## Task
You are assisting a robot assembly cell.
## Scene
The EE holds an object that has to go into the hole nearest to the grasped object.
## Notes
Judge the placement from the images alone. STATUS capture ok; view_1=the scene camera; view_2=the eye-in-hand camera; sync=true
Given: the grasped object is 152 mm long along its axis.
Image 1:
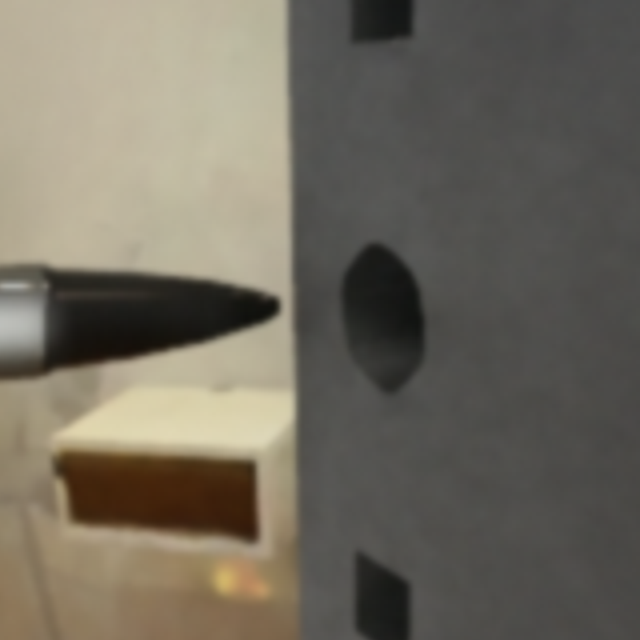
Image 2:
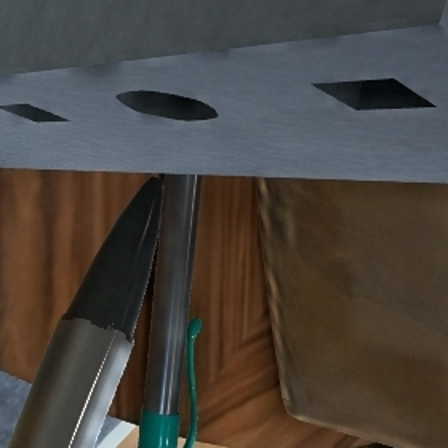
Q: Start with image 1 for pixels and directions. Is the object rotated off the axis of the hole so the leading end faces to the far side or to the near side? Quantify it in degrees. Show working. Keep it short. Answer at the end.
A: If it were straight, the object would be seen about 61° from end-on
It's seen about 75° from end-on
Its tail end leans 75 - 61 = 14° to the far side, so its leading end points to the near side
Answer: near side, 14 deg
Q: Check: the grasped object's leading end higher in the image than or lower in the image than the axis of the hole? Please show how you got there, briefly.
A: Leading end at (277, 306), hole at (381, 319)
Gap along the axis ≈ 8.7 mm
Pushed straight in, it lands at (372, 291)
Its miss has a component of 28.3 px toward the top of the picture
Scale that way ≈ 12.21 px/mm
Offset = 28.3 / 12.21 = 2.3 mm
Answer: higher
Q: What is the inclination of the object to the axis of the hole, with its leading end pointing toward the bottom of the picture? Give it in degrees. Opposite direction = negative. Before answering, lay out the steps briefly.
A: Leading end at (277, 306)
10 mm back along its center line: (153, 312)
If it were straight, that would be at (163, 324)
The difference has a component of 13.7 px toward the top of the picture
At about 12.63 px/mm, that's 13.7 / 12.63 = 1.1 mm
Its tail end leans asin(1.1 / 10) = 6° that way, so its leading end points toward the bottom of the picture
Answer: 6
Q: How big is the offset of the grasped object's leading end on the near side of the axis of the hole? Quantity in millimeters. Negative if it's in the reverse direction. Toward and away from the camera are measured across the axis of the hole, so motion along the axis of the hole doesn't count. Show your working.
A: Image 1: leading end at (277, 306), hole at (381, 319)
Image 2: leading end at (156, 179), hole at (166, 106)
Let g be the gap along the axis, d the offset away from image 1's camera, and s the offset downward in image 1
s ≈ -2.3 mm
In image 1 it looks 7.6 mm out along the axis: 0.84 g + 0.54 d + 0.01 s = 7.6
In image 2 it looks 0.7 mm across the axis (right is positive): -0.87 d - 0.49 s = 0.7
Solving: g = 8.8 mm, d = 0.5 mm
Answer: -0.5
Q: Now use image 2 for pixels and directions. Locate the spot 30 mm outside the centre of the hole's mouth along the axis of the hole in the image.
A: (110, 358)
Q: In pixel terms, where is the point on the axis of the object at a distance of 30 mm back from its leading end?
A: (60, 424)
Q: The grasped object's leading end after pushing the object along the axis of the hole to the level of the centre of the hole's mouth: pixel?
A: (173, 102)
